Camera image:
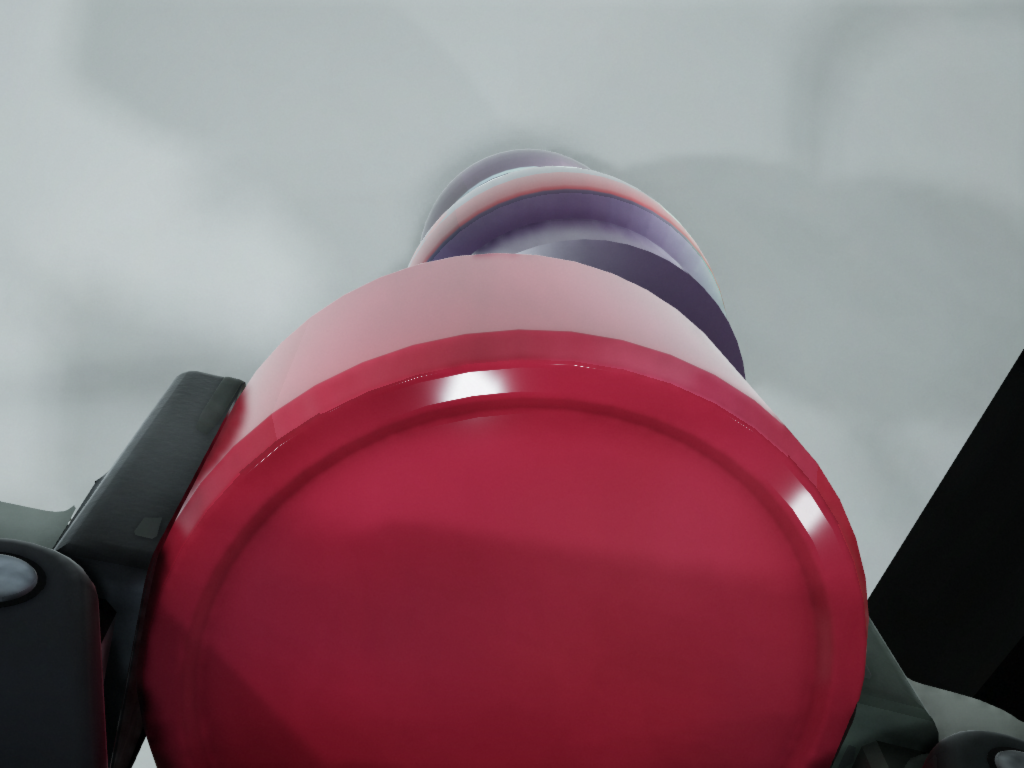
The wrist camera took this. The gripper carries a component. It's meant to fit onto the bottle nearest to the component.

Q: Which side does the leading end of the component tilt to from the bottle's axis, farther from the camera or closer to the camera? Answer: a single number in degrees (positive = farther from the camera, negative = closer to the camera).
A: -2.8
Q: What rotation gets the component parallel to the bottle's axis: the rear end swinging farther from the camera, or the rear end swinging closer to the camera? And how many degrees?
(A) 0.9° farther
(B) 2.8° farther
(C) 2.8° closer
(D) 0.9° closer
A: C
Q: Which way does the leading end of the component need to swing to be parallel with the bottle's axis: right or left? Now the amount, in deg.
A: Right, 1.4°
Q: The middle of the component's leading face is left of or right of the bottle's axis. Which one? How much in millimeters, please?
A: Left, 11 mm
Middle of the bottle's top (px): (579, 405)
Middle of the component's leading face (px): (490, 521)
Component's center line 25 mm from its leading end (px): (508, 678)
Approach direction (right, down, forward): [-0.04, -0.28, 0.96]
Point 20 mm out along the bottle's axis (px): (597, 462)
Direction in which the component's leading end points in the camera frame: [-0.07, -0.33, 0.94]
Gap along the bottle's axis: 36 mm
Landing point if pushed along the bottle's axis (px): (485, 404)
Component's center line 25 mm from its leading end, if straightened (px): (497, 665)
